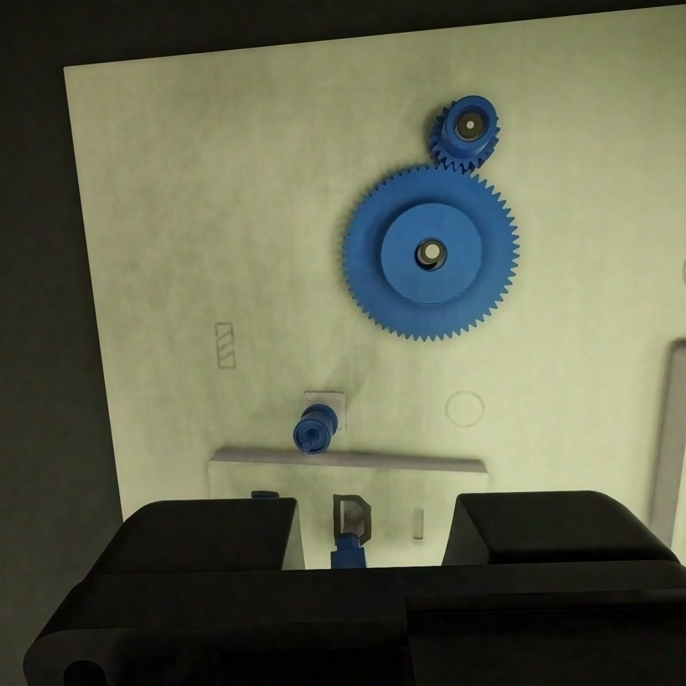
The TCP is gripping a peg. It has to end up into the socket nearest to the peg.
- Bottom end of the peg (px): [350, 549]
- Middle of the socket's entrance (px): [352, 521]
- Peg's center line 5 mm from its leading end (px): [351, 559]
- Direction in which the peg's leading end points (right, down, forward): [-0.03, -0.29, 0.96]
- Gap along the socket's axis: 9.4 mm
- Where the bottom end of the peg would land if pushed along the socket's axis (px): [352, 533]

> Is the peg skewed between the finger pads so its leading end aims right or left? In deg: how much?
0 degrees

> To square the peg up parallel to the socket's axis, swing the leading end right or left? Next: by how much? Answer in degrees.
Right, 10 degrees

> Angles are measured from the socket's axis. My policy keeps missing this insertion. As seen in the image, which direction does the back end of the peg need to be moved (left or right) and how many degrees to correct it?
Left, 10 degrees

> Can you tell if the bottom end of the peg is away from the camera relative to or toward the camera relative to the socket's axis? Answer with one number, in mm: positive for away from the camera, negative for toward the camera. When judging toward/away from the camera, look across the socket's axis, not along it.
5.6

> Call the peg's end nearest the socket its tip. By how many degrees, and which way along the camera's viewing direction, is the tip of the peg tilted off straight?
6° toward the camera

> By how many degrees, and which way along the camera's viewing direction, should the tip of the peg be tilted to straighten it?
6° away from the camera

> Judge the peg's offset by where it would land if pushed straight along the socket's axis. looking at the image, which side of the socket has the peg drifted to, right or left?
right

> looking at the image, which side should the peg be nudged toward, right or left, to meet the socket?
left
